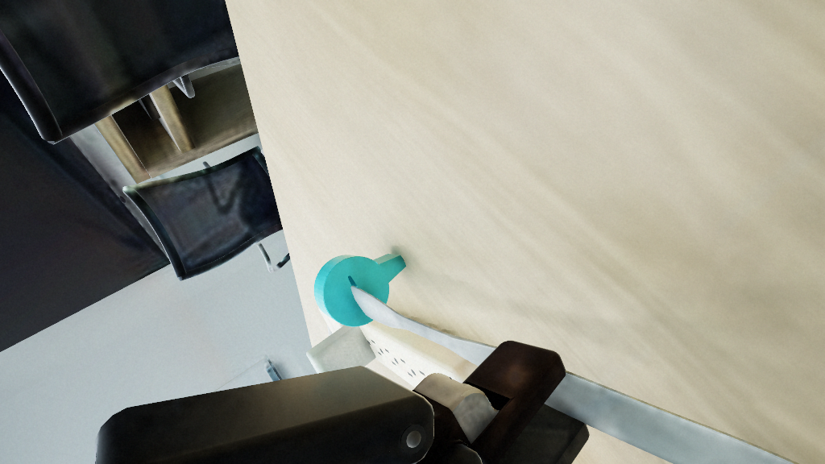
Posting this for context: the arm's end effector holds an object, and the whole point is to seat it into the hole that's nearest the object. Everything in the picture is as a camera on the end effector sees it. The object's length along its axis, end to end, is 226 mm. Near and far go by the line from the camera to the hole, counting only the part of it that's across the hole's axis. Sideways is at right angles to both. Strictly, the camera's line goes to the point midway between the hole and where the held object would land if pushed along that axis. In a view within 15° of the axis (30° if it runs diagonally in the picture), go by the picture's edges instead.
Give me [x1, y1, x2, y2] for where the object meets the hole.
[320, 240, 420, 340]
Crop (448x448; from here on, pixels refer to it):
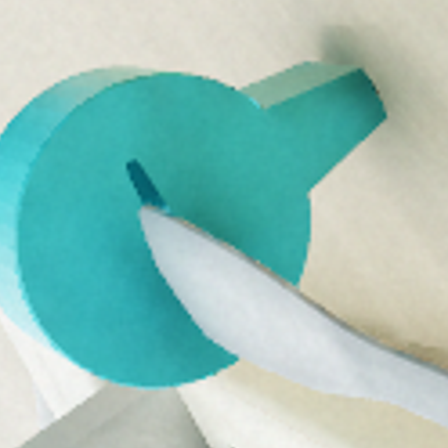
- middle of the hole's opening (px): (169, 230)
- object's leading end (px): (162, 264)
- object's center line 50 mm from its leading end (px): (334, 337)
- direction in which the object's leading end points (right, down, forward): [-0.51, -0.03, 0.86]
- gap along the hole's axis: 3 mm
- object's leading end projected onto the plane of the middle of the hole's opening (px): (155, 261)
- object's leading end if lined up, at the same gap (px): (176, 233)
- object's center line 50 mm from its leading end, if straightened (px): (313, 323)
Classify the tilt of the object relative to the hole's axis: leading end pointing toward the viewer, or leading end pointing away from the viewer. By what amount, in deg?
toward, 4 degrees
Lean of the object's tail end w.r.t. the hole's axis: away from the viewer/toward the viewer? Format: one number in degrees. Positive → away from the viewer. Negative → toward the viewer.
4
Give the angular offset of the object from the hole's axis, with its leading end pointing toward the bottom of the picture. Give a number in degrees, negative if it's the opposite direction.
-1
